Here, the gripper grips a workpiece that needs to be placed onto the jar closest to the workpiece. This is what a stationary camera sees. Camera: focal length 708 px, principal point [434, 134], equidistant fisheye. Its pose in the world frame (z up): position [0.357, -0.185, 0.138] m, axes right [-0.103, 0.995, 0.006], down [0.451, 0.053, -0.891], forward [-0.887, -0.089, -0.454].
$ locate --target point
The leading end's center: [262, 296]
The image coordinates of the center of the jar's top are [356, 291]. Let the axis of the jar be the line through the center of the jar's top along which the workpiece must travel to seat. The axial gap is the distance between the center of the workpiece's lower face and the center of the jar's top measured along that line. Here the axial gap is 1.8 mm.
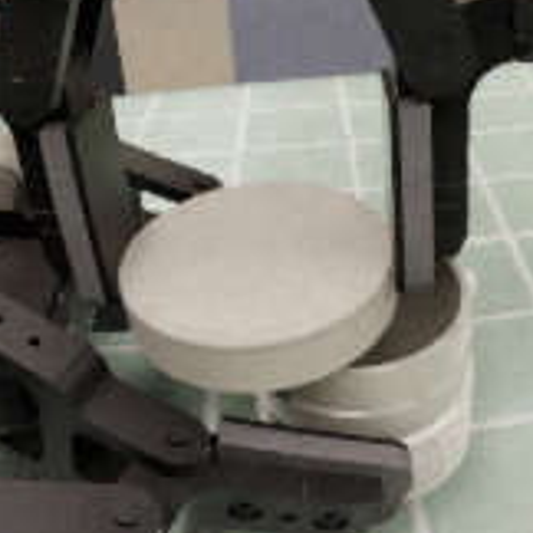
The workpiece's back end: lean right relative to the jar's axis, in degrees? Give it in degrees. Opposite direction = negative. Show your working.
Leading end at [262, 296]
10 mm back along its center line: [254, 255]
If it were straight, that would be at [255, 256]
The difference has a component of 0.6 px left
At about 5.24 px/mm, that's 0.6 / 5.24 = 0.1 mm
Its back end leans asin(0.1 / 10) = 1° that way, so its leading end points right
So: -1
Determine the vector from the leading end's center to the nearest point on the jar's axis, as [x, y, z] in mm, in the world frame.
[-6.5, 17.6, 0.0]
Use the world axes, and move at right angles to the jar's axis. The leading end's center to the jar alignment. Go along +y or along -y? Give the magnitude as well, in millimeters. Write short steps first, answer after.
Move right ≈ 18.7 mm, along [-0.32, 0.95, 0.00]
Move to the far side ≈ 0.5 mm, along [-0.95, -0.32, 0.00]
y: 18.7 × 0.95 + 0.5 × -0.32 = 17.6 mm
So: +y, 17.6 mm
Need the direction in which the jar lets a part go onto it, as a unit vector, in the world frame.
[0.00, 0.00, -1.00]
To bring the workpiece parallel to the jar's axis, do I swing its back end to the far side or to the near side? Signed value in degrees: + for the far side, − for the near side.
-1
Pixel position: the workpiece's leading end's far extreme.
[260, 224]
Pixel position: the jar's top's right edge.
[468, 276]
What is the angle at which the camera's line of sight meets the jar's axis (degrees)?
50 deg
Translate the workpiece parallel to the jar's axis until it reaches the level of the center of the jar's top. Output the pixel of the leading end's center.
[263, 303]
